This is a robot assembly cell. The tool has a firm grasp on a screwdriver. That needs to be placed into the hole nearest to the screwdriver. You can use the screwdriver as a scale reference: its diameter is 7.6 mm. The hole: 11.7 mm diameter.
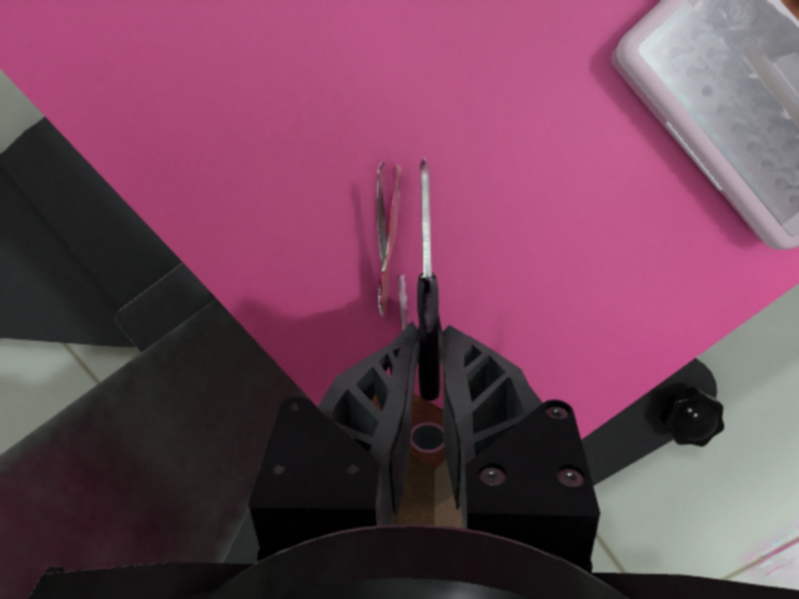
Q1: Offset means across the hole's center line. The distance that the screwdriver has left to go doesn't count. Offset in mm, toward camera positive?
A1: 1.6 mm

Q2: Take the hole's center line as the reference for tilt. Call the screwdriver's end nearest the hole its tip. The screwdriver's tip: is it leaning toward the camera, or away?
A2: toward

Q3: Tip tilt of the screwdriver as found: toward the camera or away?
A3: As found, the tip is tilted 5° toward the camera.

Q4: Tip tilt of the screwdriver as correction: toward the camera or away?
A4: As correction, the tip should be tilted 5° away from the camera.

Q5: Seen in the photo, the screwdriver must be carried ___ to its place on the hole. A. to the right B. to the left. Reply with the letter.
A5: B

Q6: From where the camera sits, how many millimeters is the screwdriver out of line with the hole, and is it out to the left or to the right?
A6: 0.7 mm, to the right

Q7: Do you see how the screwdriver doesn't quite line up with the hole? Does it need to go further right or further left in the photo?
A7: It needs to go further left.
